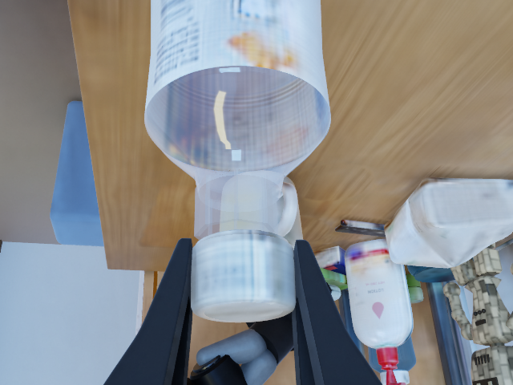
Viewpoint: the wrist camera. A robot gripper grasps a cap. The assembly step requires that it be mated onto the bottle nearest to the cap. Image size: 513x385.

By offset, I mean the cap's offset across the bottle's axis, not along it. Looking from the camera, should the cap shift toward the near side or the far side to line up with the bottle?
Near side
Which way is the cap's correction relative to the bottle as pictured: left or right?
Left
